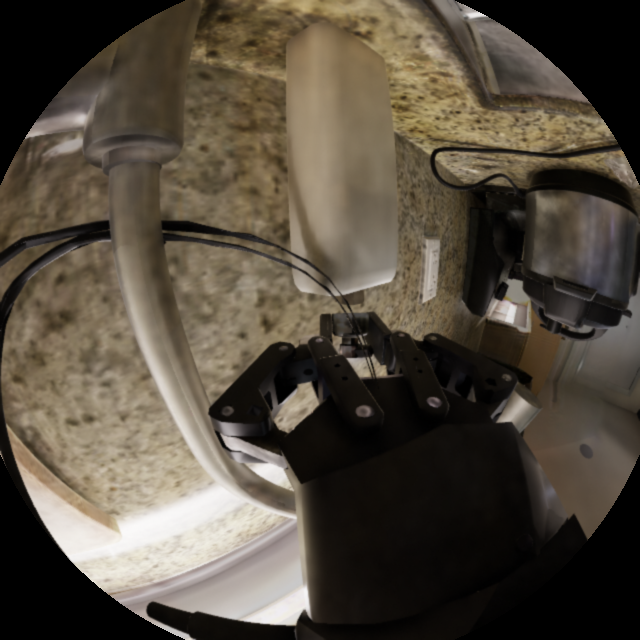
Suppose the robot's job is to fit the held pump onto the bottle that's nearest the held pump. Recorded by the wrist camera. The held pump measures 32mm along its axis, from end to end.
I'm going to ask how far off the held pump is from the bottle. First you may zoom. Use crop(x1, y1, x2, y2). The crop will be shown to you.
crop(290, 270, 400, 380)
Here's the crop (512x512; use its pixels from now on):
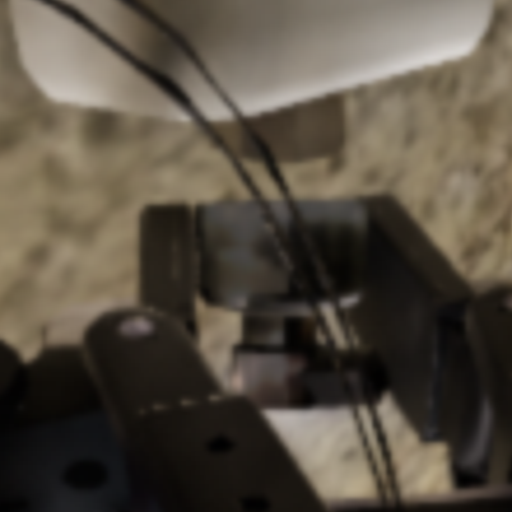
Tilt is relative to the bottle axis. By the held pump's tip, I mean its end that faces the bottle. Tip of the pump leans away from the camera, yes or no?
Yes
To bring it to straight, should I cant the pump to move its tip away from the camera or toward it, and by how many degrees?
Tip toward the camera, 18.5°
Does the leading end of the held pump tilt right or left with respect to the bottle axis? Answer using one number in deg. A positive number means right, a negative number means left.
-0.9
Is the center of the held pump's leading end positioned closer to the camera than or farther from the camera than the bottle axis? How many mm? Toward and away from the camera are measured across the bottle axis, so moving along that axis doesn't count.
Unclear from this view: probably between 6 mm closer and 4 mm farther. I'd look again from closer, or from another side.
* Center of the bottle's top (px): (278, 142)
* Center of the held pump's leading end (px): (280, 196)
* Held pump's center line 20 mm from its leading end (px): (279, 332)
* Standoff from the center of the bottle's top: 8 mm
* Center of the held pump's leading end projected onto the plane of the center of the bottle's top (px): (281, 142)
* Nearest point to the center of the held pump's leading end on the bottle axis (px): (278, 196)
